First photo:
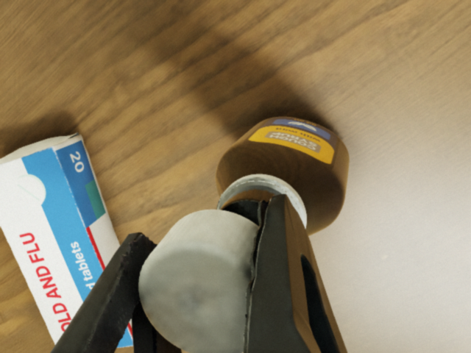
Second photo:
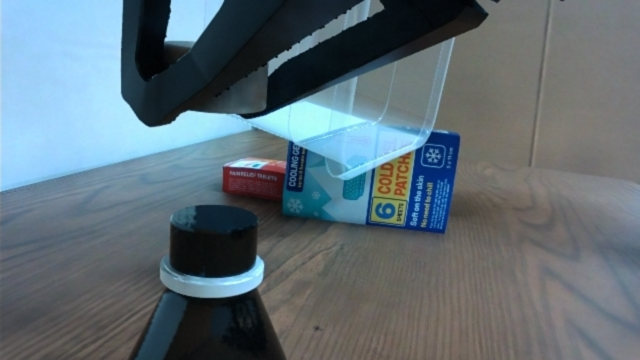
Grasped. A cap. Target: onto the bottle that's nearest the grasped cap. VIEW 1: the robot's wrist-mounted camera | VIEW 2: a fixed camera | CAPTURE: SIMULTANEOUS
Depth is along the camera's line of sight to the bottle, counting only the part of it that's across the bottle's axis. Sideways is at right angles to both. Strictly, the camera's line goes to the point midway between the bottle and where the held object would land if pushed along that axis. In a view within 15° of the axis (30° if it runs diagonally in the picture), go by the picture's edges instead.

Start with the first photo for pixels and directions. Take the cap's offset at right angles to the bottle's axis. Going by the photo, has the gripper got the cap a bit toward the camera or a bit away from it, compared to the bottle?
A bit toward the camera, 5.9 mm.

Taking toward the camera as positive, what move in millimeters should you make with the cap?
-5.9 mm

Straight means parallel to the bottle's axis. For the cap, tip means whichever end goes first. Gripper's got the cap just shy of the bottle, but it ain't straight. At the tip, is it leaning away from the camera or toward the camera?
Toward
